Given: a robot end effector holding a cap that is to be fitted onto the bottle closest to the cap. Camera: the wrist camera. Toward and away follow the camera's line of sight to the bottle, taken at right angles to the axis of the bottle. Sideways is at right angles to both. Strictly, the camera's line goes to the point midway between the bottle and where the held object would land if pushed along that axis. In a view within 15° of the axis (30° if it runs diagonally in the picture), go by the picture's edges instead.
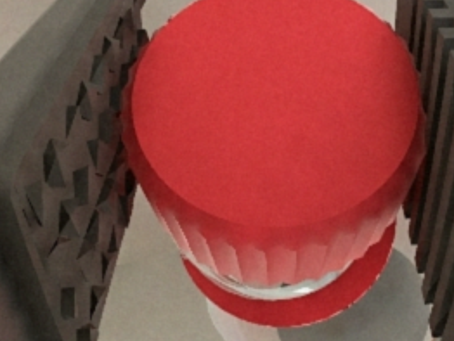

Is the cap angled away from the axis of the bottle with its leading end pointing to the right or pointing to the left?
Left
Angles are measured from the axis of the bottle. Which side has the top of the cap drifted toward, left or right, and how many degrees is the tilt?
Right, 11°
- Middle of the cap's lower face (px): (276, 161)
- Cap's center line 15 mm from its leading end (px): (275, 96)
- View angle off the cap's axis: 24°
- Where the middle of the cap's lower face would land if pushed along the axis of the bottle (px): (281, 171)
